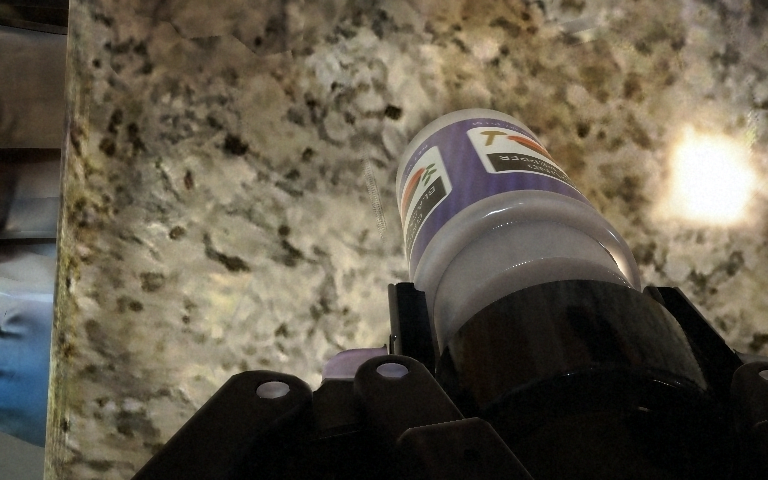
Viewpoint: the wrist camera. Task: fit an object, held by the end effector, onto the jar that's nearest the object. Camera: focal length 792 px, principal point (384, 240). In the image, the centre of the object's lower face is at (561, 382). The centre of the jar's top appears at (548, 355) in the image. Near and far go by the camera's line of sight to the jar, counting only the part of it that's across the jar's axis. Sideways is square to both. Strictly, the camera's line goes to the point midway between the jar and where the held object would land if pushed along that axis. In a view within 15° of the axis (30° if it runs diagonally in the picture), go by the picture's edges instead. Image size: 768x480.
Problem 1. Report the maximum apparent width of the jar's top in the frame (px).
215 px
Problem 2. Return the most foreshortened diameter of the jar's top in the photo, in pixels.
182 px
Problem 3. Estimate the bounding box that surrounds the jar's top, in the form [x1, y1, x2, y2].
[442, 257, 655, 444]
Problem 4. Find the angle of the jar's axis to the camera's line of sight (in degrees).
32°
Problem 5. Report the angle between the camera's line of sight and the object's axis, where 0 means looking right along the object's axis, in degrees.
45°
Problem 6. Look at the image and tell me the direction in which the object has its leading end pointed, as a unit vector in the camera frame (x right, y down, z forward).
[-0.01, -0.54, 0.84]
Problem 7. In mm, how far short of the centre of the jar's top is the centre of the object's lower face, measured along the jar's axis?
6 mm
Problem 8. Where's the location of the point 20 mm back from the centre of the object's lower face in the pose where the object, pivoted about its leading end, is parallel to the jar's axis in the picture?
(591, 451)
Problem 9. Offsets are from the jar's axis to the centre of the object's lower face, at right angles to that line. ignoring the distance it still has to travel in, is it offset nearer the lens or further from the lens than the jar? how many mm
further from the lens, 2 mm
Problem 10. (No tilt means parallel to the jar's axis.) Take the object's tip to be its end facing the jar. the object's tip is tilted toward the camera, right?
yes
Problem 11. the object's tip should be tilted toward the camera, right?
no
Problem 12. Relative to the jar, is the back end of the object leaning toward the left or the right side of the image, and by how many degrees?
Toward the left side, 5 degrees
